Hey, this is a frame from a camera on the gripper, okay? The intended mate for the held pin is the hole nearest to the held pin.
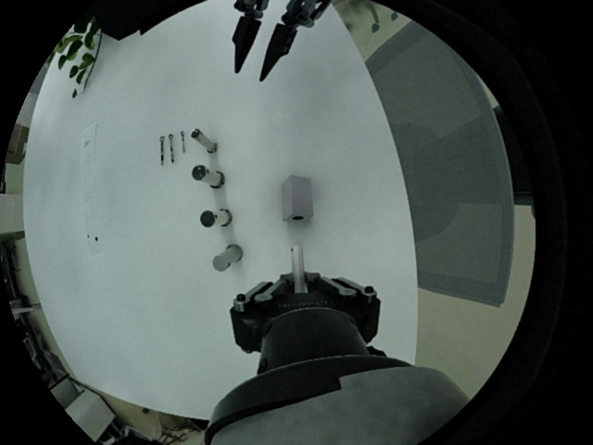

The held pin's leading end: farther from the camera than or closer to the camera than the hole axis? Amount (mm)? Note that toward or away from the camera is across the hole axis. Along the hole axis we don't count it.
Unclear from this view: somewhere between 1.0 mm closer and 15.0 mm farther. A closer look or another angle would help.
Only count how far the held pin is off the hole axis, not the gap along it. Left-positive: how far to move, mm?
-2.9 mm
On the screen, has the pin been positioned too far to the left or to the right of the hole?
It has been positioned too far to the left.
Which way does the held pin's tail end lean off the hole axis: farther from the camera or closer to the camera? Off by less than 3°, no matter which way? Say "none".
Closer
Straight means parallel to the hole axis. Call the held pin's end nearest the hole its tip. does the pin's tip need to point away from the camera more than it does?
no
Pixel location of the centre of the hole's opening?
(298, 218)
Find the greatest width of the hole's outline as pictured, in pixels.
12
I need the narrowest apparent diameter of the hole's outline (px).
4
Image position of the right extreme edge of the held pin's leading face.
(302, 246)
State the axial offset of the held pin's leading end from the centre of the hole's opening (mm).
34.2
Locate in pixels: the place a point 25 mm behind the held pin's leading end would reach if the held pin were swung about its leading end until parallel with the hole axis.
(298, 268)
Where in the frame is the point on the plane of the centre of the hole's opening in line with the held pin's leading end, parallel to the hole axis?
(295, 219)
